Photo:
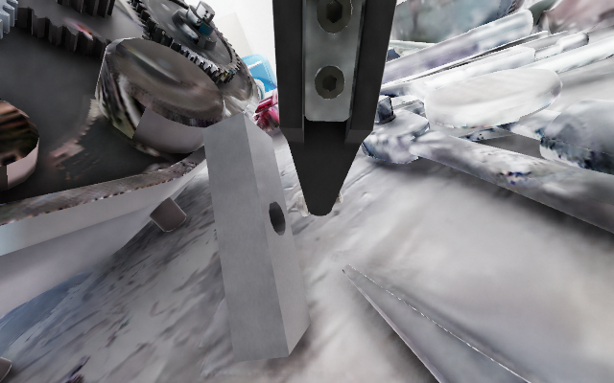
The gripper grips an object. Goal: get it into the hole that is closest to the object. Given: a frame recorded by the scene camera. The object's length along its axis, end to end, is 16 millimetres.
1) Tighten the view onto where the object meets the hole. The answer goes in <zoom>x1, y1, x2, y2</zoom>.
<zoom>230, 160, 360, 290</zoom>
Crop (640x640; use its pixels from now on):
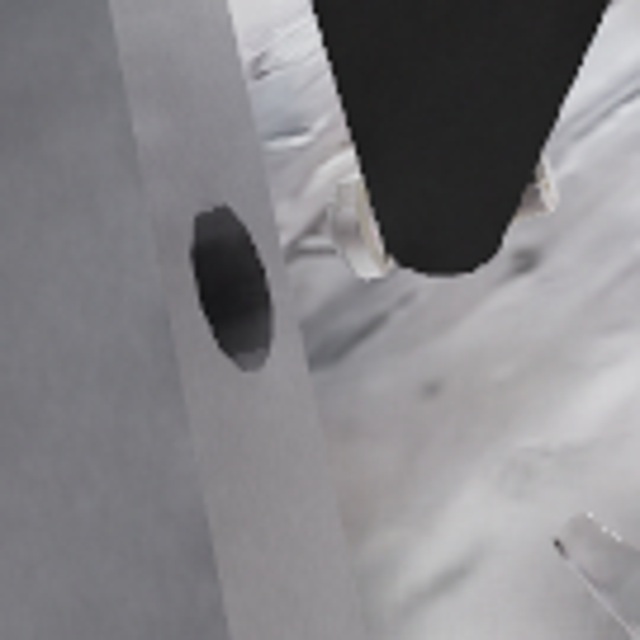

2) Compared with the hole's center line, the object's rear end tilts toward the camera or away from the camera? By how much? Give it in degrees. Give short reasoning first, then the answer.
If it were straight, the object would be seen about 73° from end-on
It's seen about 72° from end-on
Its rear end leans 73 - 72 = 1° toward the camera, so its leading end points away from the camera
=> Toward, 1°

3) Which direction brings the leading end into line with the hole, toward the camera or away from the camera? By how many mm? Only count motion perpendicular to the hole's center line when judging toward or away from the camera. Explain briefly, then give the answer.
Leading end at [338, 233], hole at [234, 285]
Gap along the axis ≈ 8.5 mm
Pushed straight in, it lands at [233, 263]
Its miss has a component of 4.1 px away from the camera
Scale that way ≈ 5.37 px/mm
Offset = 4.1 / 5.37 = 0.8 mm
=> Toward, 0.8 mm

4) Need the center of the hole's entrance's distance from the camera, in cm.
8.2 cm

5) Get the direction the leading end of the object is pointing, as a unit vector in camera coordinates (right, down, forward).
[-0.93, 0.27, 0.26]

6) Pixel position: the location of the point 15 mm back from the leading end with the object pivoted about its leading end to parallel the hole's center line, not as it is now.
[537, 177]

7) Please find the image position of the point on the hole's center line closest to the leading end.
[340, 255]

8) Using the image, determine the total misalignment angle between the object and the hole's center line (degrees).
1°
